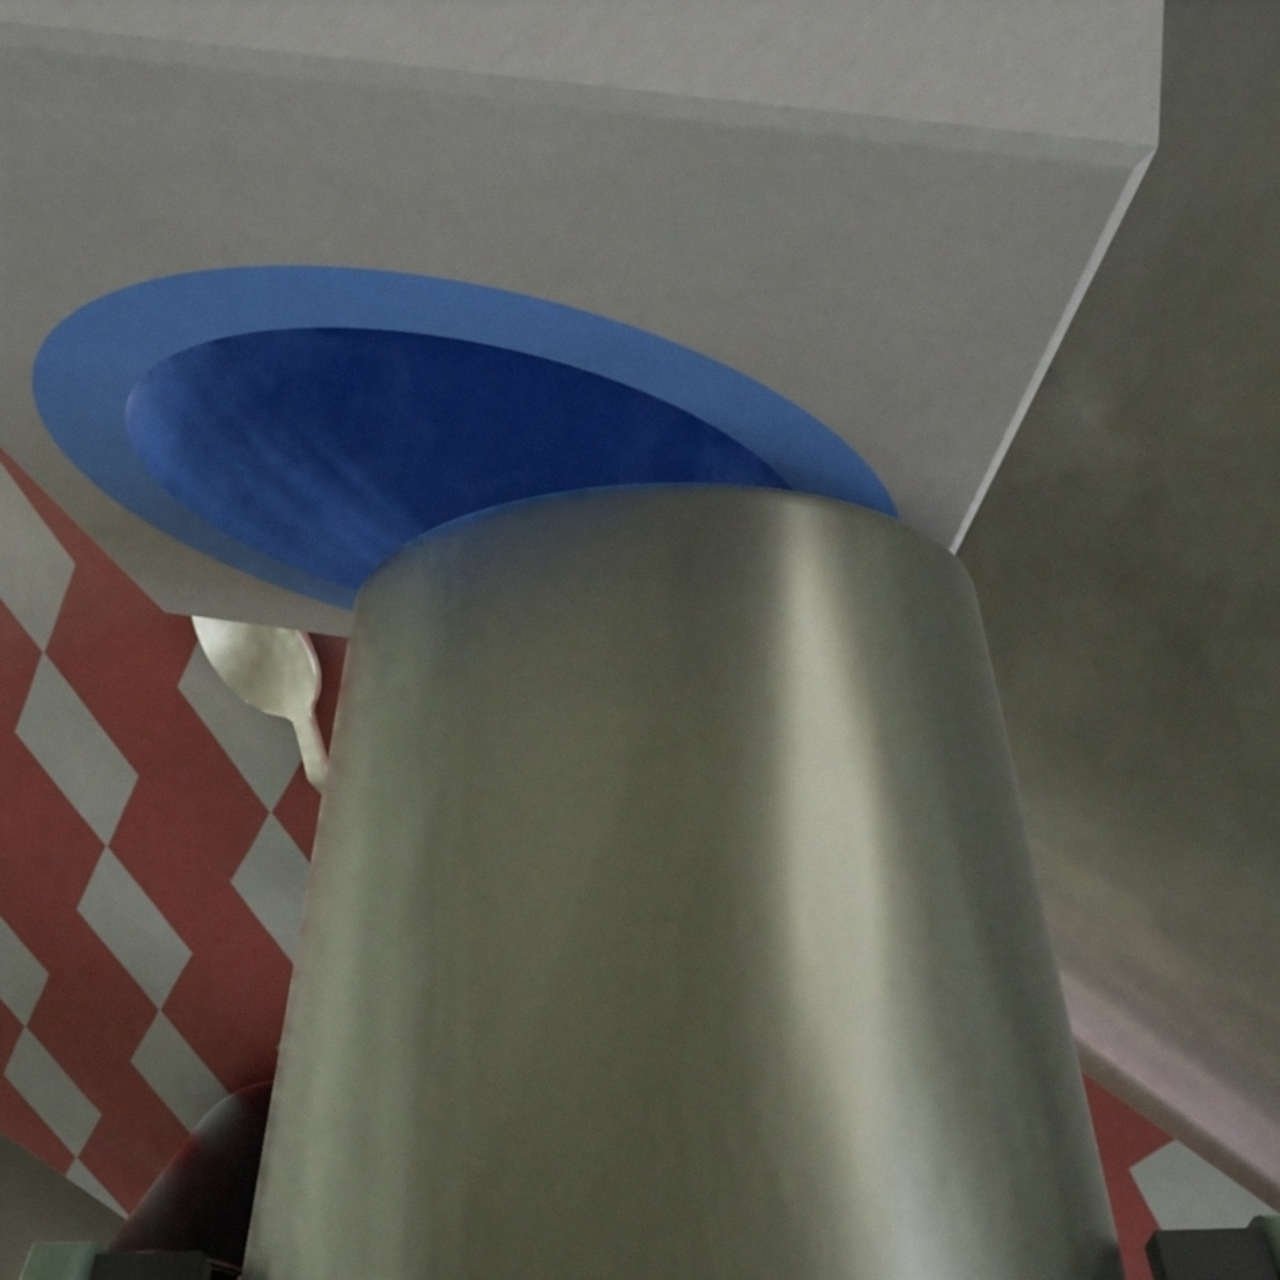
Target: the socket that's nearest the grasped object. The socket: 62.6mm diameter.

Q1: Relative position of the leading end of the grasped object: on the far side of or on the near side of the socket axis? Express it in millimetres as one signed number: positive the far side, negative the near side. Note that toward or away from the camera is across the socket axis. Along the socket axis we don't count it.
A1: -3.3
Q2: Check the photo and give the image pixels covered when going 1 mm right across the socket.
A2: 10.9
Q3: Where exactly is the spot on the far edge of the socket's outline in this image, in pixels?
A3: (475, 620)
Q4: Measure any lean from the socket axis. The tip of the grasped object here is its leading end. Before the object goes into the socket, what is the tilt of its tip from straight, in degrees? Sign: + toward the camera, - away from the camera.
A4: -4°
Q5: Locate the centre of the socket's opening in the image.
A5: (475, 512)
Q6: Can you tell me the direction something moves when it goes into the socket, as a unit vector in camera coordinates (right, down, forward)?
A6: [0.15, -0.94, 0.32]
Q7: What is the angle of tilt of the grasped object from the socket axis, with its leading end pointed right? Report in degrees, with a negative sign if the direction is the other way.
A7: -9
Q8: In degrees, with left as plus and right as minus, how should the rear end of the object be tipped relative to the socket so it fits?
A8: +9°
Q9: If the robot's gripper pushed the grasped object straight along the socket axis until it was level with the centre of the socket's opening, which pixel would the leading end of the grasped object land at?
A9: (677, 535)
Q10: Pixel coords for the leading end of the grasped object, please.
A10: (663, 623)
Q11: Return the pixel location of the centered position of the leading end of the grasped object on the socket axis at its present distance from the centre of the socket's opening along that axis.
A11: (457, 598)
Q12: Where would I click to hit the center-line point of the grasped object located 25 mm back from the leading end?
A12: (670, 904)
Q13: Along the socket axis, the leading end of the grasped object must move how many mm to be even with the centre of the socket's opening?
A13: 8.6 mm
